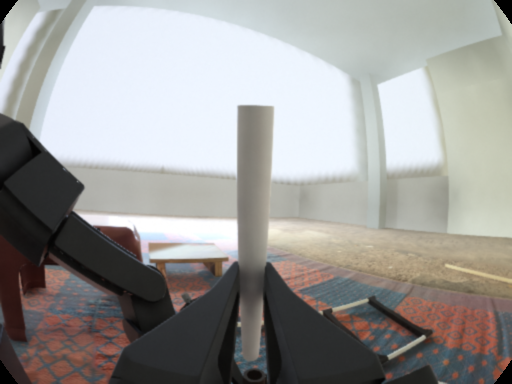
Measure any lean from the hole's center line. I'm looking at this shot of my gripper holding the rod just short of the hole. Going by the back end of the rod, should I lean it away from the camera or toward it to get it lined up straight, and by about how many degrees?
Away from the camera, 24°
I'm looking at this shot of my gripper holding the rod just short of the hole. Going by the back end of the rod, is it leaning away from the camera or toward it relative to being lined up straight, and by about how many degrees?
Toward the camera, 24°
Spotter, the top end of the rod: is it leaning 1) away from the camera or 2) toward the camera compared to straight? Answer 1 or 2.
2
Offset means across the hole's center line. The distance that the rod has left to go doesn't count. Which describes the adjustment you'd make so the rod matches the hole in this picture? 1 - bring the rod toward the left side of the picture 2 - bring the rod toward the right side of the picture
2
